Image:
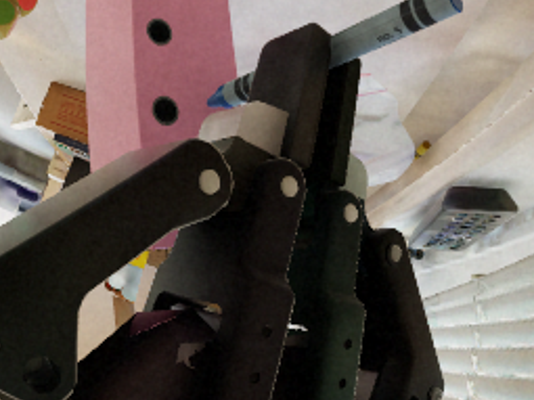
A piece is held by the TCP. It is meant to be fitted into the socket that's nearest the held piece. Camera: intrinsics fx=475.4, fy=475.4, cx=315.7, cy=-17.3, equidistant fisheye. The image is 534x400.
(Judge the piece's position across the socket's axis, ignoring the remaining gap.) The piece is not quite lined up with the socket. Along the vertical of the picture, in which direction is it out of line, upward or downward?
Downward

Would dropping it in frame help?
No

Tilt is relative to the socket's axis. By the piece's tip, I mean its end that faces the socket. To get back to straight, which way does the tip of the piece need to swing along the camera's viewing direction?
Away from the camera

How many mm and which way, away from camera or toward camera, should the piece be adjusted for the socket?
6 mm toward the camera.

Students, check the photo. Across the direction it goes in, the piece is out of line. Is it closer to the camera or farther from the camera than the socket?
Farther

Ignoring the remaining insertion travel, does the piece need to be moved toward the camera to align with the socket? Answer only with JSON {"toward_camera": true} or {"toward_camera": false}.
{"toward_camera": true}
